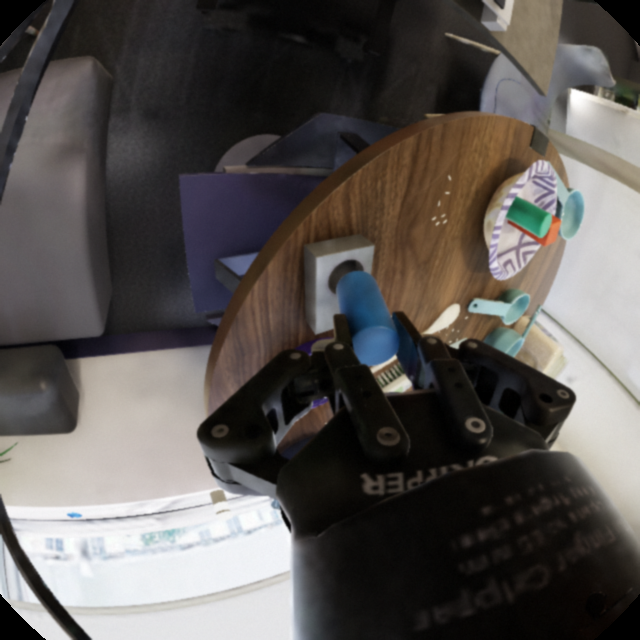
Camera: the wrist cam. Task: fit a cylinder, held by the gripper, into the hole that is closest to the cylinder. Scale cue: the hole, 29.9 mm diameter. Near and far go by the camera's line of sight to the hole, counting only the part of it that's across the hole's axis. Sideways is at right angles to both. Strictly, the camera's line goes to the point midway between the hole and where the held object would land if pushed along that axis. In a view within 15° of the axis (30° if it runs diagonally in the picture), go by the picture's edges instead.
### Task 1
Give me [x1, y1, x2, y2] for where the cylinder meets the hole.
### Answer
[280, 200, 470, 390]
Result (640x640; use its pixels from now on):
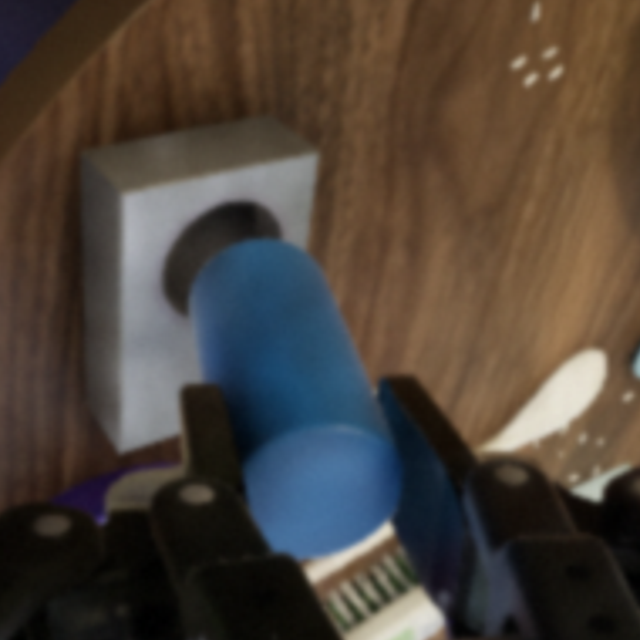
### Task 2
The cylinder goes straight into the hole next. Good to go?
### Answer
Not yet. Tilt the cylinder's tail end 14.4° to the right and 18.2° further from the camera, pivoting on its leading end. Then slide it straight in.
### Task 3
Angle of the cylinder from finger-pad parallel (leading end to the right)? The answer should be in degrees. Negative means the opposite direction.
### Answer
-1.5
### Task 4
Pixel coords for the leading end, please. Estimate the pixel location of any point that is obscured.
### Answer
[258, 299]
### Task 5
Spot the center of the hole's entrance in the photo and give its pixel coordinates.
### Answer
[223, 262]
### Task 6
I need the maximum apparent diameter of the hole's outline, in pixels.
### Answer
138 px
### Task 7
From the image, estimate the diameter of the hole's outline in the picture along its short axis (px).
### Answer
98 px
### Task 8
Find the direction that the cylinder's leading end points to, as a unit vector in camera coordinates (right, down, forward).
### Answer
[-0.06, -0.61, 0.79]
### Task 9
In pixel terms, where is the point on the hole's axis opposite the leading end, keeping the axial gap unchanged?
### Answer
[259, 297]
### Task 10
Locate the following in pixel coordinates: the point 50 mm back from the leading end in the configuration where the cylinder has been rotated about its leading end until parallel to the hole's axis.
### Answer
[405, 453]
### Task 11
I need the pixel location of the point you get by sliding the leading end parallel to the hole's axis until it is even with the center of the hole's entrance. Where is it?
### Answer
[223, 263]
